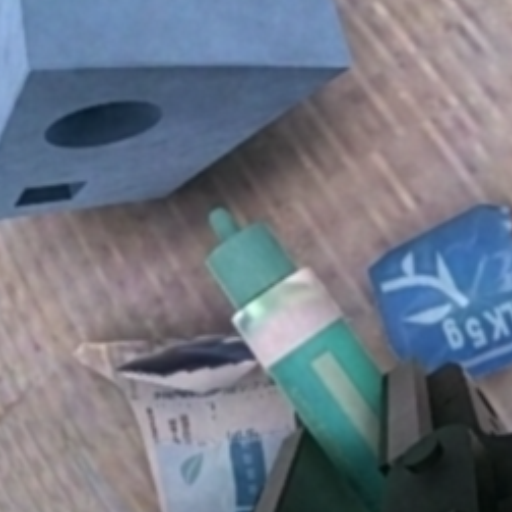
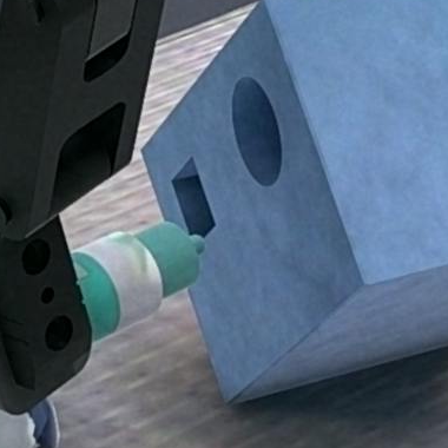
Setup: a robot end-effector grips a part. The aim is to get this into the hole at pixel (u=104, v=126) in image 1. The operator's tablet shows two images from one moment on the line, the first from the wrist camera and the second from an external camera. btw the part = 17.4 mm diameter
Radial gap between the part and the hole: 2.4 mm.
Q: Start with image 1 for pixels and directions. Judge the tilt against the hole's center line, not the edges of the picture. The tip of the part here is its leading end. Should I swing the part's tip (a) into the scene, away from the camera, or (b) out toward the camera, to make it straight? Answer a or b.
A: b

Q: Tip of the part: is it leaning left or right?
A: Left.

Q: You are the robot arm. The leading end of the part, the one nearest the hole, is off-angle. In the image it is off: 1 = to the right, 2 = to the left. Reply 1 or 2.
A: 2

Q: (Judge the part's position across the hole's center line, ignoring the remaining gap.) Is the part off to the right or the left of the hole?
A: It's off to the right.

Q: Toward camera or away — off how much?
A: 9 mm away from the camera.

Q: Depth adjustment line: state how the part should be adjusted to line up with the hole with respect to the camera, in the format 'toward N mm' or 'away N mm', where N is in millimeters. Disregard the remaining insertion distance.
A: toward 9 mm
